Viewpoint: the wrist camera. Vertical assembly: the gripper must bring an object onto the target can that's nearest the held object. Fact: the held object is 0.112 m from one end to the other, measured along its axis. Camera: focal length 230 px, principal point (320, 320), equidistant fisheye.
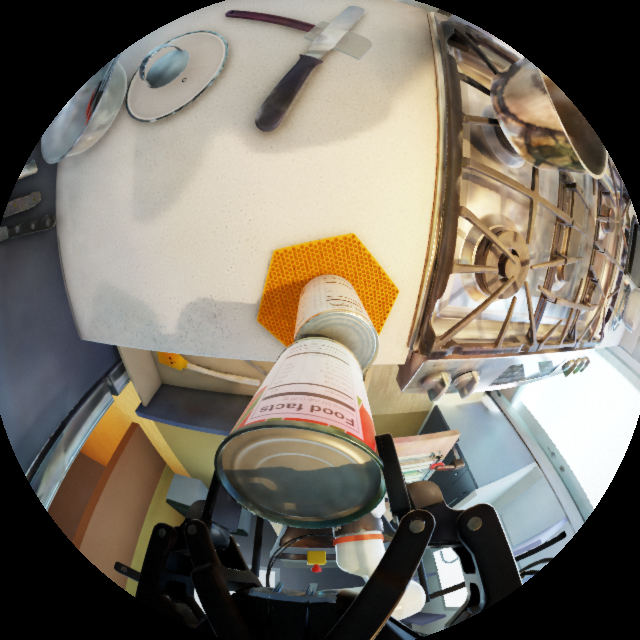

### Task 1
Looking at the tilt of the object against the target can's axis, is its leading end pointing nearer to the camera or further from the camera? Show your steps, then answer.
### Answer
Leading end at (317, 380)
50 mm back along its center line: (311, 413)
If it were straight, that would be at (319, 427)
The difference has a component of 12.4 px nearer to the camera
At about 0.94 px/mm, that's 12.4 / 0.94 = 13.2 mm
Its back end leans asin(13.2 / 50) = 15° that way, so its leading end points further from the camera
Answer: further

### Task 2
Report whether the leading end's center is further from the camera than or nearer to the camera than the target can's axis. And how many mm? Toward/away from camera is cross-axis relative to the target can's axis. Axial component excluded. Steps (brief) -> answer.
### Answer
Leading end at (317, 380), target can at (336, 350)
Gap along the axis ≈ 12.9 mm
Pushed straight on, it lands at (317, 370)
Its miss has a component of 17.7 px further from the camera
Scale that way ≈ 0.94 px/mm
Offset = 17.7 / 0.94 = 18.8 mm
Answer: further, 18.8 mm
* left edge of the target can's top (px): (292, 354)
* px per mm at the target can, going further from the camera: 1.0
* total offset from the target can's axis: 26.4 mm
